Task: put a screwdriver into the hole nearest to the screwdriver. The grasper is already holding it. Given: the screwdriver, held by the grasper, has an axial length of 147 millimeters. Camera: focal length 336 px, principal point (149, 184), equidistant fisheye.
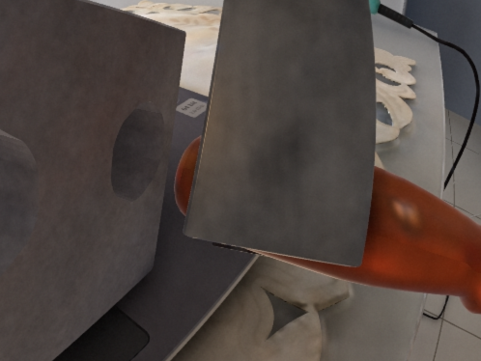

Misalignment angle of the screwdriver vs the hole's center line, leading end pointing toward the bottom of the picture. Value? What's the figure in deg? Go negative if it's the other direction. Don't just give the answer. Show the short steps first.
Leading end at (182, 170)
50 mm back along its center line: (445, 252)
If it were straight, that would be at (446, 249)
The difference has a component of 3.2 px toward the bottom of the picture
At about 5.98 px/mm, that's 3.2 / 5.98 = 0.5 mm
Its back end leans asin(0.5 / 50) = 1° that way, so its leading end points toward the top of the picture
So: -1
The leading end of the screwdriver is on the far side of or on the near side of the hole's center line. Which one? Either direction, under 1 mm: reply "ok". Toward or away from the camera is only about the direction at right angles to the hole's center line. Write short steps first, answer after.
Leading end at (182, 170), hole at (140, 152)
Gap along the axis ≈ 15.3 mm
Pushed straight in, it lands at (113, 151)
Its miss has a component of 26.8 px to the near side
Scale that way ≈ 2.28 px/mm
Offset = 26.8 / 2.28 = 11.8 mm
So: near side
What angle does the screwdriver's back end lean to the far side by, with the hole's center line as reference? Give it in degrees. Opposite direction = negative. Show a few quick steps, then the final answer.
If it were straight, the screwdriver would be seen about 70° from end-on
It's seen about 70° from end-on
Its back end leans 70 - 70 = 0°
So: 0
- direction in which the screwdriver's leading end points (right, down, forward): [-0.87, -0.28, 0.41]
